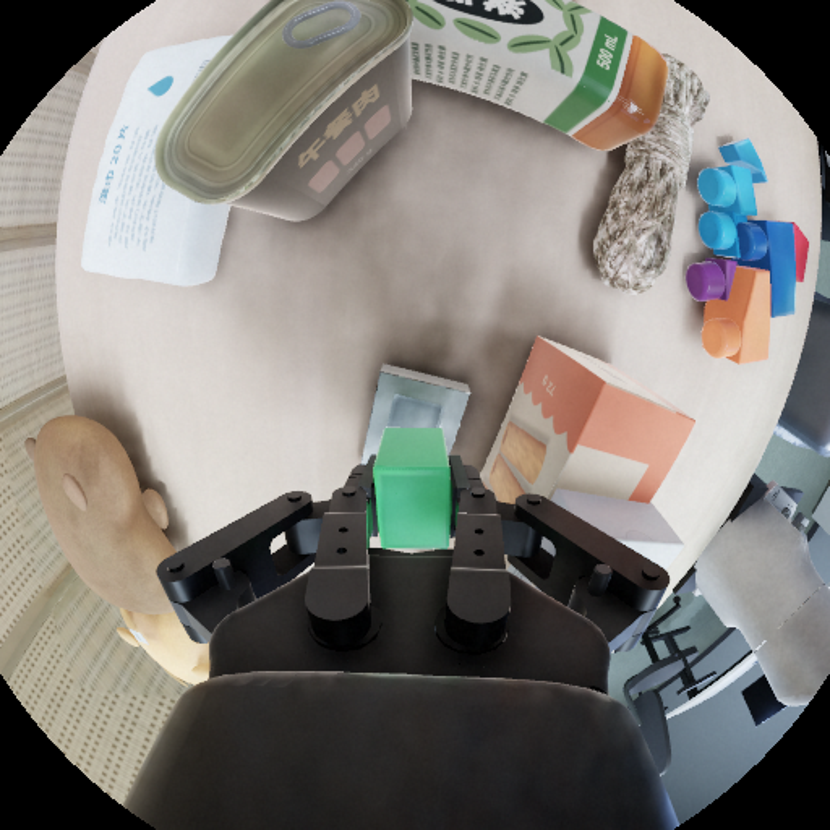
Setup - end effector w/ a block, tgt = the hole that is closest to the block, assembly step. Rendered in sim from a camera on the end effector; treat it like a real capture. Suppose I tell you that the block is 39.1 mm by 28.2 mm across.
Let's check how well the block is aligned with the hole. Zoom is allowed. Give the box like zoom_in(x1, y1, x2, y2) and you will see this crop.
zoom_in(300, 370, 520, 590)
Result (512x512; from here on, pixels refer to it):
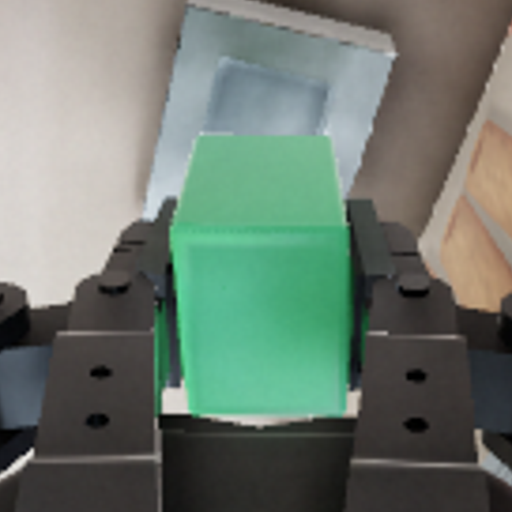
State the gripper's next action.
Swing the block's tail end 6° away from the camera, pivoting on its leading end. Roll it 15° clockwise, as seen from its tail end. Move the block 2 mm left. Then slide it straight in.
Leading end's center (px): (267, 219)
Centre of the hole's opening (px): (260, 144)
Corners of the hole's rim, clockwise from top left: (219, 55), (341, 84), (297, 223), (186, 198)
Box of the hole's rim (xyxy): [186, 55, 341, 223]
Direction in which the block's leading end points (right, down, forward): [0.01, -0.33, 0.94]
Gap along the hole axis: 33 mm
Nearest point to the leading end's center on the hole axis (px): (257, 219)
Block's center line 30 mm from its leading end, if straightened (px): (265, 312)
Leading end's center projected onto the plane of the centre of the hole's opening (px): (269, 144)
